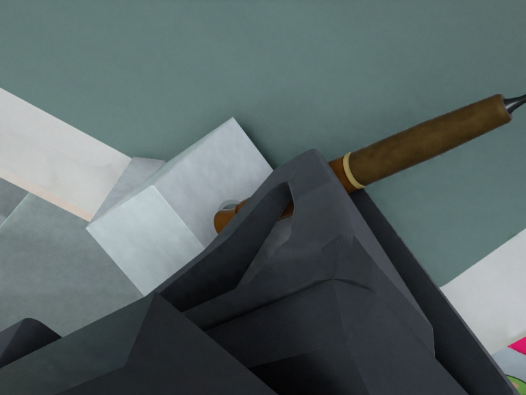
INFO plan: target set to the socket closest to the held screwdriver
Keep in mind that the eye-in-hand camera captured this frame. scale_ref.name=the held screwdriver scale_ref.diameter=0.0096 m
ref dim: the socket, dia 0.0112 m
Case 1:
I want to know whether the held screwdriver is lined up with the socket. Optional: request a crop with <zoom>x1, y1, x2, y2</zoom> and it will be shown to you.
<zoom>150, 160, 290, 300</zoom>
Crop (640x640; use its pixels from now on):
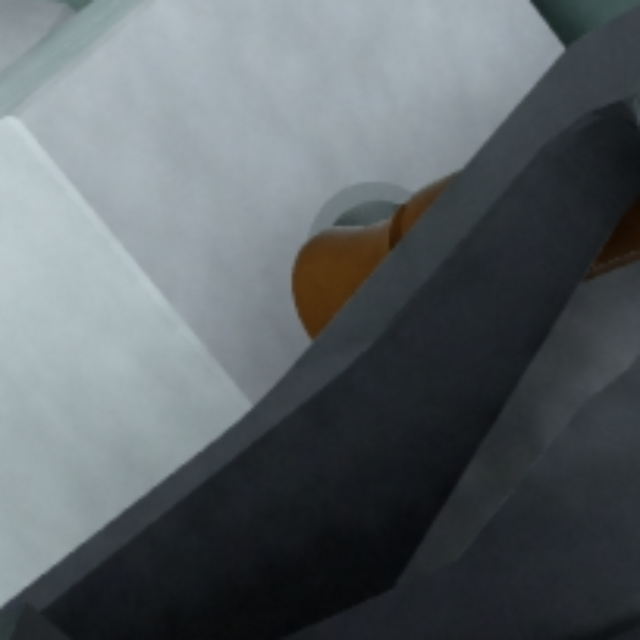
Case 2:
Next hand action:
Tilt the held screwdriver's tail end 12° toward the camera, pivoting on its leading end. Shift the held screwdriver 8 mm away from the camera. Then push it straight in.
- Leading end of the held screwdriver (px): (340, 302)
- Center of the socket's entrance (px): (389, 277)
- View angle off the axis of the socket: 38°
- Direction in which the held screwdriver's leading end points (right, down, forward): [-0.73, 0.32, 0.60]
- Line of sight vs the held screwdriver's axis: 48°
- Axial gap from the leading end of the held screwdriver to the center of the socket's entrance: 5 mm
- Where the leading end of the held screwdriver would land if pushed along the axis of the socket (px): (302, 318)
